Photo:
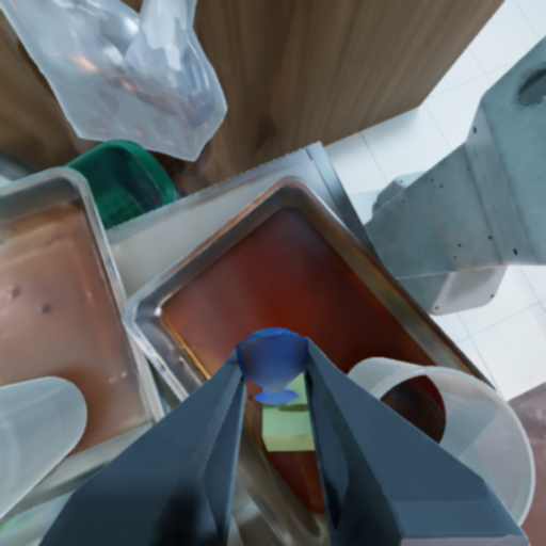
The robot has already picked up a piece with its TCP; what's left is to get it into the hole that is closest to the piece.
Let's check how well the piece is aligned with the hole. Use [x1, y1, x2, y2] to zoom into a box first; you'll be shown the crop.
[230, 270, 410, 450]
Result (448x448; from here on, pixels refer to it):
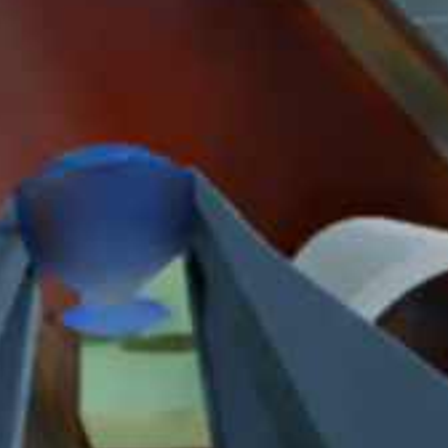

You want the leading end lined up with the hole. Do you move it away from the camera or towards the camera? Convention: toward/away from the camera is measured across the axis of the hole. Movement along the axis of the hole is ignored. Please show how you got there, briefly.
Leading end at (118, 330), hole at (174, 343)
Gap along the axis ≈ 5.2 mm
Pushed straight in, it lands at (119, 336)
Its miss has a component of 9.0 px away from the camera
Scale that way ≈ 3.55 px/mm
Offset = 9.0 / 3.55 = 2.5 mm
Answer: Towards

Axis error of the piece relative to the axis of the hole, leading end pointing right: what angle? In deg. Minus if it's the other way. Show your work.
Leading end at (118, 330)
50 mm back along its center line: (114, 292)
If it were straight, that would be at (107, 258)
The difference has a component of 7.0 px right
At about 4.01 px/mm, that's 7.0 / 4.01 = 1.7 mm
Its tail end leans asin(1.7 / 50) = 2° that way, so its leading end points left
Answer: -2

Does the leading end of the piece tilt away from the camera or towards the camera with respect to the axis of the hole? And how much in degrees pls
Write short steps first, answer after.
If it were straight, the piece would be seen about 18° from end-on
It's seen about 9° from end-on
Its tail end leans 18 - 9 = 9° towards the camera, so its leading end points away from the camera
Answer: 9° away
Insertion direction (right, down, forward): [0.07, 0.77, 0.63]
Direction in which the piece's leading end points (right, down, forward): [0.03, 0.66, 0.75]
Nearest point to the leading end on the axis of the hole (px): (174, 337)
